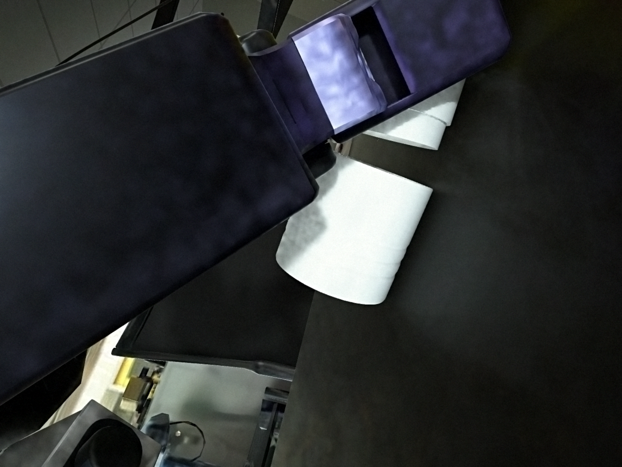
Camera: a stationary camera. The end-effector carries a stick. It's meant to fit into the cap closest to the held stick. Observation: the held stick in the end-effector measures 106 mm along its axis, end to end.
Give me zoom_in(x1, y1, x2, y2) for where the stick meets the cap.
zoom_in(250, 40, 450, 240)
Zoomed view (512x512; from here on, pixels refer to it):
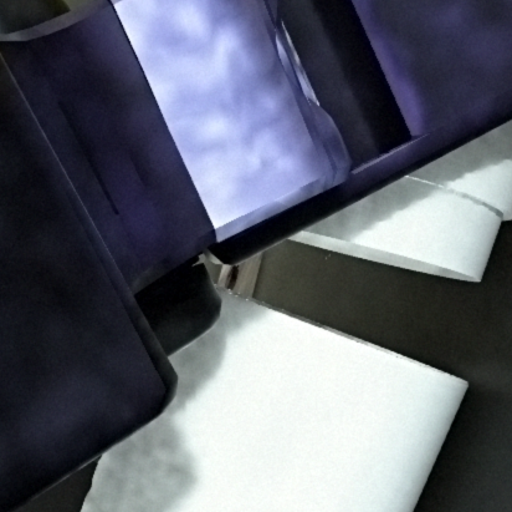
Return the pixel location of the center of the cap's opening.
(316, 324)
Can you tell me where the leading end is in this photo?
(348, 254)
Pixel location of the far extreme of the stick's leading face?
(346, 259)
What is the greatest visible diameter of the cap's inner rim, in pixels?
296 px
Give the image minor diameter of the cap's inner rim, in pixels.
4 px
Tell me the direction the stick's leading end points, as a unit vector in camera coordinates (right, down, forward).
[-0.24, 0.95, 0.22]
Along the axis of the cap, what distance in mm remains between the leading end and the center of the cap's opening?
7.0 mm
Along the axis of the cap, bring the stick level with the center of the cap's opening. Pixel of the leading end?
(320, 325)
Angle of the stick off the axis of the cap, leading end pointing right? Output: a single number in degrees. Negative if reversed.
6.2
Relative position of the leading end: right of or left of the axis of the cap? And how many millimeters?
Right, 0.4 mm
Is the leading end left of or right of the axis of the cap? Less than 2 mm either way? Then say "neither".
neither
